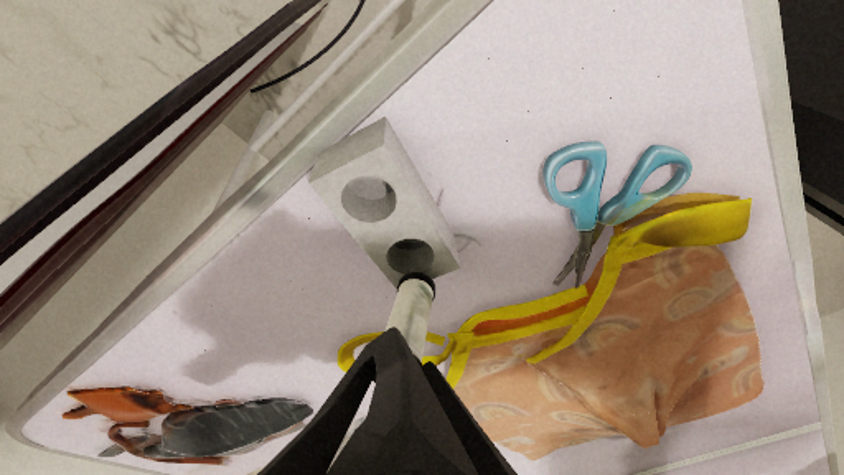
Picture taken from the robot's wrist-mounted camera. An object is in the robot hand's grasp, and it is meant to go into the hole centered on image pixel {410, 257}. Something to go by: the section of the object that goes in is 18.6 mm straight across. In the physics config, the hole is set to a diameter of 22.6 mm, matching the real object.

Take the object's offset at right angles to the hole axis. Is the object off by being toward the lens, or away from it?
Away from the lens, 15 mm.
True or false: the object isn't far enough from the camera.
False
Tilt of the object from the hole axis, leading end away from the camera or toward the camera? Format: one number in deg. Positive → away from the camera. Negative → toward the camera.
11
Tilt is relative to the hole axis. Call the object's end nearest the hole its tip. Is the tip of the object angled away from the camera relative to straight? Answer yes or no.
yes
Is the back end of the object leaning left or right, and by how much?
Left, 10°
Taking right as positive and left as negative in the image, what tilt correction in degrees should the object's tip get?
-10°
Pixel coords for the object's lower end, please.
(417, 287)
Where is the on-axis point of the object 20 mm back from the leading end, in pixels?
(411, 315)
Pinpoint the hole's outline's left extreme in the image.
(386, 258)
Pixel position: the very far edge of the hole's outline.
(411, 274)
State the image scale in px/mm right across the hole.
2.1
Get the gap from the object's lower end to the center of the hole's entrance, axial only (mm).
5 mm
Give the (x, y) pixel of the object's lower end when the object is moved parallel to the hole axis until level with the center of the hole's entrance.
(416, 279)
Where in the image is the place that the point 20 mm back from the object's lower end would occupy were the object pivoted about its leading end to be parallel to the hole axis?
(419, 321)
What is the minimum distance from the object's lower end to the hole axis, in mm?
15 mm
